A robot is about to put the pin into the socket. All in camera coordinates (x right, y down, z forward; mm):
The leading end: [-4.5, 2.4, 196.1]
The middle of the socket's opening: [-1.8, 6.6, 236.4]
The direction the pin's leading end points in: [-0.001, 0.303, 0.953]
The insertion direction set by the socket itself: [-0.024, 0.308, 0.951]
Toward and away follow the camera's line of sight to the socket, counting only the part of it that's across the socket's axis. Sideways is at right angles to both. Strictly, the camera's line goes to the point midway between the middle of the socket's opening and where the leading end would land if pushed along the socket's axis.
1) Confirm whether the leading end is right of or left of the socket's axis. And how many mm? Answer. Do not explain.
left, 3.4 mm

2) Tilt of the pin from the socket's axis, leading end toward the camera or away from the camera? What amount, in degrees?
0°

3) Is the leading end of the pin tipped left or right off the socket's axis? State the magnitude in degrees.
right, 1°

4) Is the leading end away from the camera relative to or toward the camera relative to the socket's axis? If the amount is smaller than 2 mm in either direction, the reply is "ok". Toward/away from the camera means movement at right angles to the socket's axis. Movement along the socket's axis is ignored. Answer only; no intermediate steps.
toward
